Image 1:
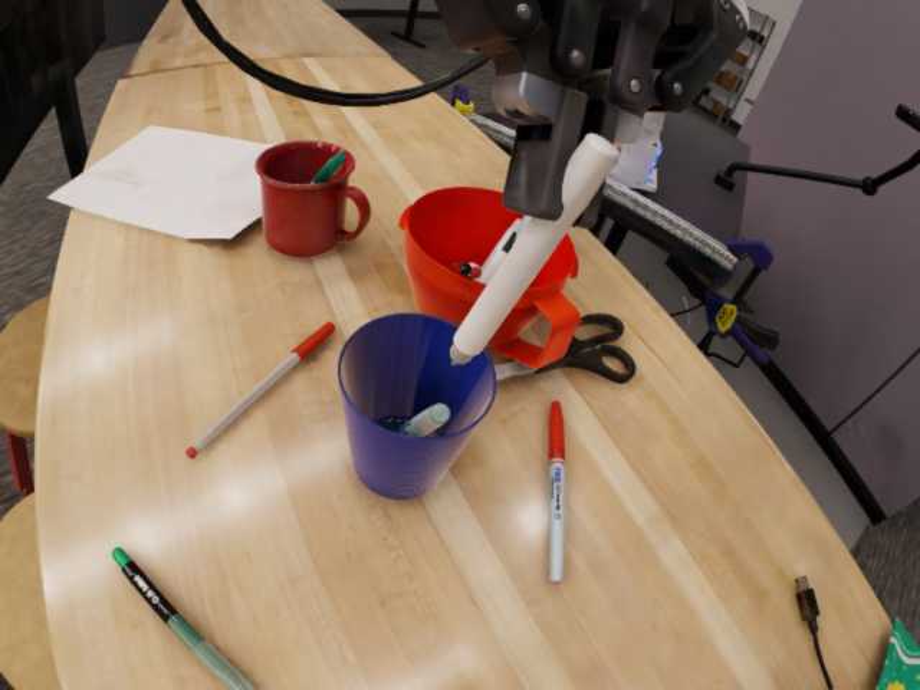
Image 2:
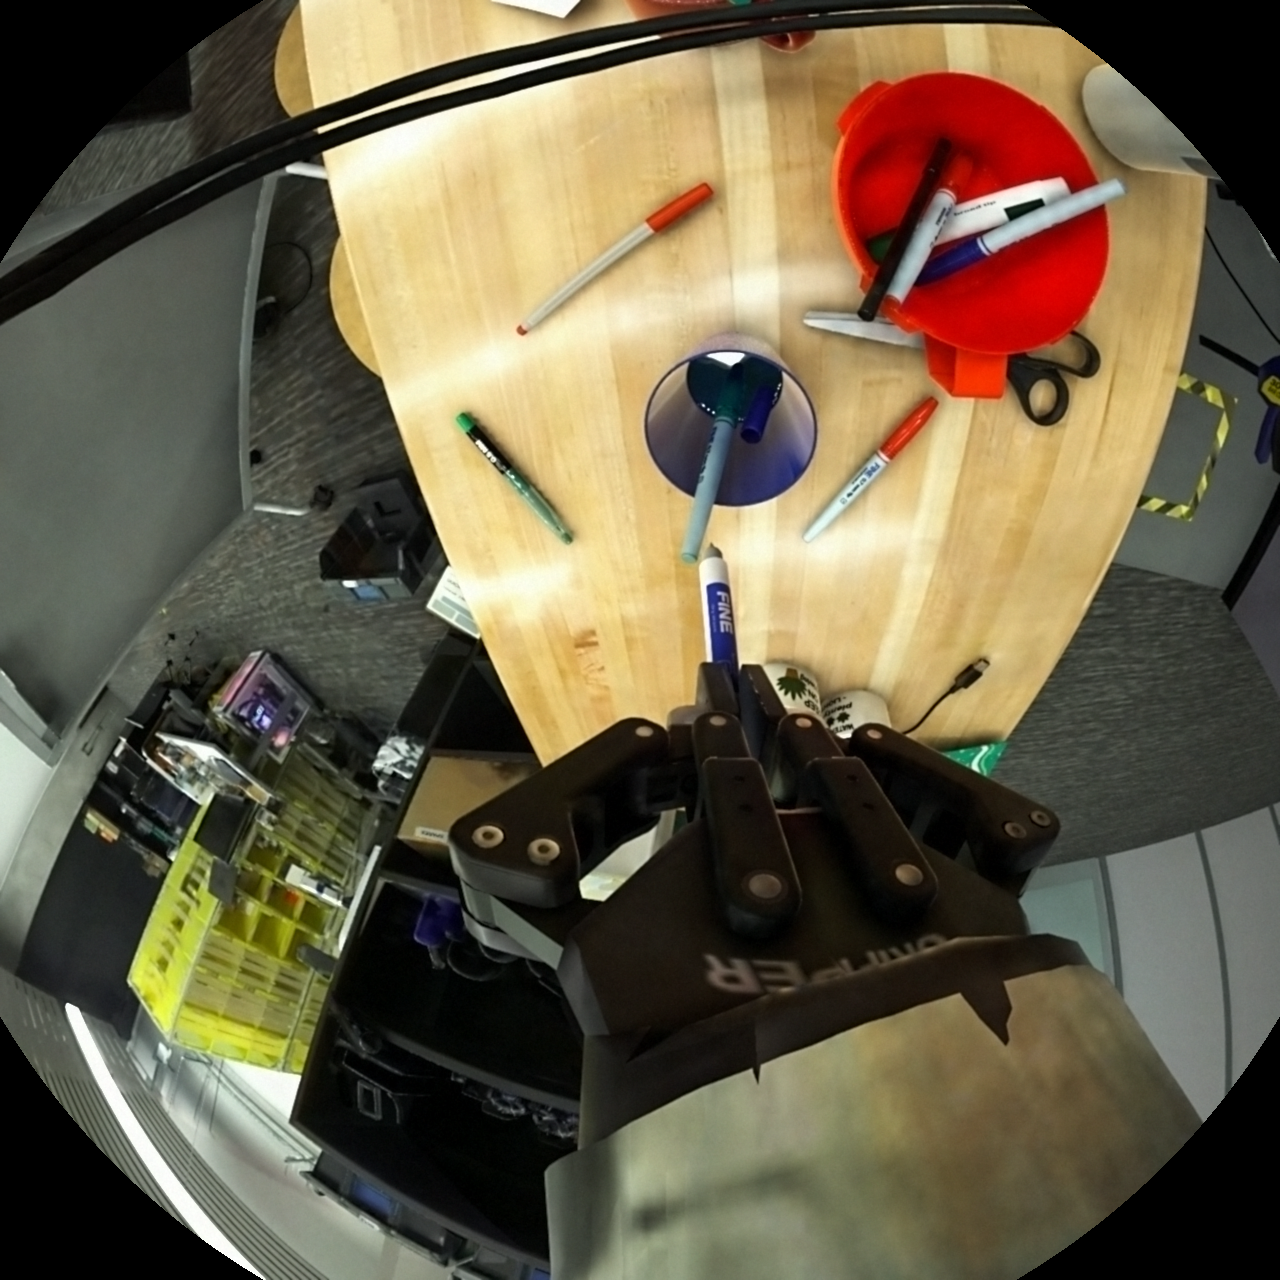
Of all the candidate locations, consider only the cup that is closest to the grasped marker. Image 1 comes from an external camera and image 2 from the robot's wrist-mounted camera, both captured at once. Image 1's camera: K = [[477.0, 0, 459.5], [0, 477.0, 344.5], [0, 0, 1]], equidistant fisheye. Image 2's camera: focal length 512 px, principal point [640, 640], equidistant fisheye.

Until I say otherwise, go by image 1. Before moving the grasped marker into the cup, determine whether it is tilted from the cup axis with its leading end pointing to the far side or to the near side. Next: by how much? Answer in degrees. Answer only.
1.1° to the far side

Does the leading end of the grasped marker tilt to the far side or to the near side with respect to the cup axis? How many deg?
1.1° to the far side

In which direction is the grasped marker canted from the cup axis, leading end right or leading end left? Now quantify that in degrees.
10.9° left

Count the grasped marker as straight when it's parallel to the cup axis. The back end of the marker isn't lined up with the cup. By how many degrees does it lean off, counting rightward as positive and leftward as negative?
+10.9°

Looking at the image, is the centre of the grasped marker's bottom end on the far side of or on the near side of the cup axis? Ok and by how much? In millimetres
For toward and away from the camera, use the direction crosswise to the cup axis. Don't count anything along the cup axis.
29.9 mm to the near side

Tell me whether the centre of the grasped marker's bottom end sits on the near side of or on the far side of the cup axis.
near side
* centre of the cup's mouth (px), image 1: [418, 369]
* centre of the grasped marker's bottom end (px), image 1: [452, 365]
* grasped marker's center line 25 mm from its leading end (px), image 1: [479, 326]
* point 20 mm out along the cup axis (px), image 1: [424, 343]
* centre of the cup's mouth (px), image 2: [730, 433]
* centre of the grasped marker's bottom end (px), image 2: [711, 542]
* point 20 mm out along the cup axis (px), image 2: [728, 450]
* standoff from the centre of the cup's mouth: 44.7 mm
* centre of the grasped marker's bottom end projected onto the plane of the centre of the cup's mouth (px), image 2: [717, 492]
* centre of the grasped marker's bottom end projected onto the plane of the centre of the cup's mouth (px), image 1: [433, 425]

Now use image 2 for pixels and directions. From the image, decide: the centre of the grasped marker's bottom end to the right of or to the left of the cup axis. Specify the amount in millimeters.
3.4 mm left

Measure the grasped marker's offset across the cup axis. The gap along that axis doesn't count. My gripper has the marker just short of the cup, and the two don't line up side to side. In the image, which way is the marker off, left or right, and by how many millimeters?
Left, 3.4 mm
